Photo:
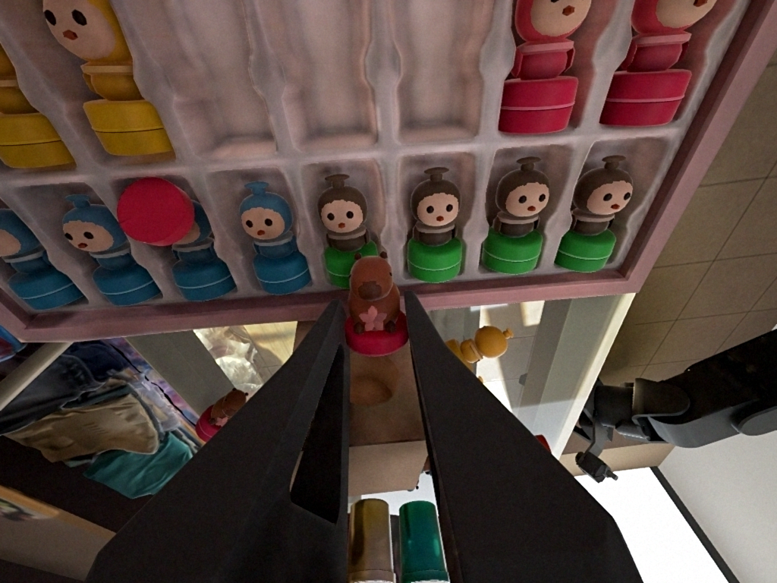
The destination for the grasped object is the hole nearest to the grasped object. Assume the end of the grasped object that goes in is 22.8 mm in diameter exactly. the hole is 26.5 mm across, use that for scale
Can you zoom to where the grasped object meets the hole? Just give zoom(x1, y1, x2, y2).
zoom(290, 230, 500, 440)
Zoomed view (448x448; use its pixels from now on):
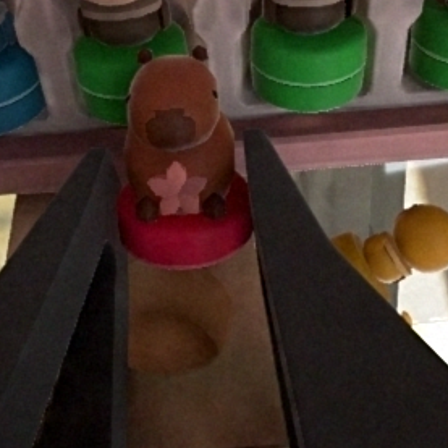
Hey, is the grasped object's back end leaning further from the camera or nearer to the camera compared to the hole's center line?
Further
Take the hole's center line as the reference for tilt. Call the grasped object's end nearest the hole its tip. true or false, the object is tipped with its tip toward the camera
true
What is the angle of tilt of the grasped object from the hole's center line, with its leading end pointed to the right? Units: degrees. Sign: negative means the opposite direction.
9
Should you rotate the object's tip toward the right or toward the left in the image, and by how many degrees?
Toward the left, 9°
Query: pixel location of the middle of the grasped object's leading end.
[186, 223]
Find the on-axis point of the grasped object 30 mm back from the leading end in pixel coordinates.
[171, 58]
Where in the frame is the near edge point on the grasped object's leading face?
[181, 270]
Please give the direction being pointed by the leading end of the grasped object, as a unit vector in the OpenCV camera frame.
[0.06, 0.87, 0.49]
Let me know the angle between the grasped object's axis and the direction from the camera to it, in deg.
52°
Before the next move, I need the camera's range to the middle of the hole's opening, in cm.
12.5 cm
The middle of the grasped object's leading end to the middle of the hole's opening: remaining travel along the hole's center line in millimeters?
23.0 mm
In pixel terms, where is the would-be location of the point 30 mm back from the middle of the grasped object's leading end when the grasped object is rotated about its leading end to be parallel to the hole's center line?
[203, 71]
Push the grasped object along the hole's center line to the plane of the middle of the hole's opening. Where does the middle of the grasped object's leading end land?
[177, 310]
